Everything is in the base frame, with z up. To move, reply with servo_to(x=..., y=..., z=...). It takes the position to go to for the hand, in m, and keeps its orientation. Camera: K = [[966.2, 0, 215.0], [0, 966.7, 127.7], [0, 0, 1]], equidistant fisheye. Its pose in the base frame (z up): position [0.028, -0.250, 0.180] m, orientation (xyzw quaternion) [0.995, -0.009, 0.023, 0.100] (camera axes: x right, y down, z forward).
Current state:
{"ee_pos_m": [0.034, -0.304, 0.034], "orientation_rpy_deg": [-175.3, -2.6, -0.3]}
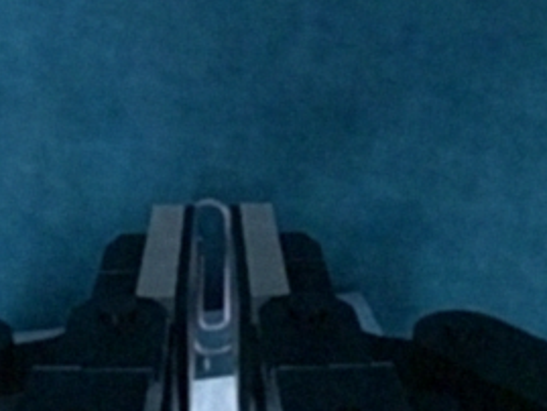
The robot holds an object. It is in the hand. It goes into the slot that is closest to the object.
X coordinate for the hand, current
0.034 m
